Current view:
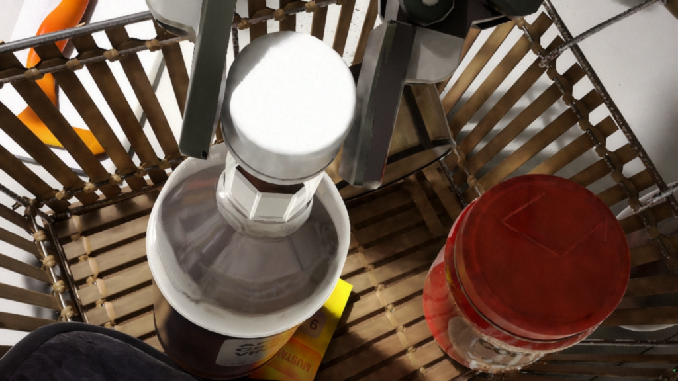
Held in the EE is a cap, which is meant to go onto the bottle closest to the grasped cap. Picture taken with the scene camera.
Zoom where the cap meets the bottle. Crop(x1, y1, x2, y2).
crop(170, 10, 390, 230)
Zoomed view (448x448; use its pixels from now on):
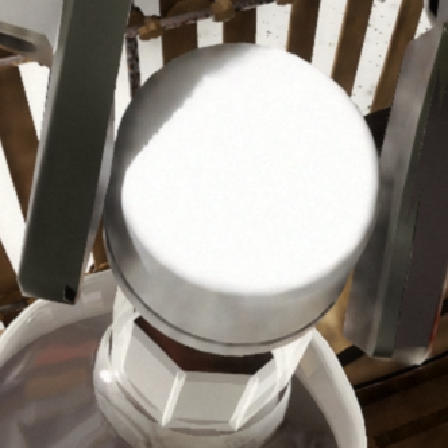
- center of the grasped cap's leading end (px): (228,231)
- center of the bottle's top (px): (219,296)
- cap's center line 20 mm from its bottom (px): (257,165)
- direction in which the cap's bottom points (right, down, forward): [-0.24, 0.27, 0.93]
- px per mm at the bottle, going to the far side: 6.8
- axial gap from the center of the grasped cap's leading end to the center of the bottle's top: 13 mm
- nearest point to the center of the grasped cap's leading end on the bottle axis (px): (235,250)
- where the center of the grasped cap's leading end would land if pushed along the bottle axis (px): (213,279)

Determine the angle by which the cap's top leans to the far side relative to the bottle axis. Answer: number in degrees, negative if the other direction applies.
-7

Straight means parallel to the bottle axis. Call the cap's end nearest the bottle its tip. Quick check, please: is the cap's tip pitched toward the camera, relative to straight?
No

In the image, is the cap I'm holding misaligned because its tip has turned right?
No

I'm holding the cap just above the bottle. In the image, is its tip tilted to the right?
No

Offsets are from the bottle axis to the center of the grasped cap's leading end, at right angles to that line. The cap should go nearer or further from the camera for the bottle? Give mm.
Nearer, 2 mm.

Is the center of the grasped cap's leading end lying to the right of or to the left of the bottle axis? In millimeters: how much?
left, 1 mm
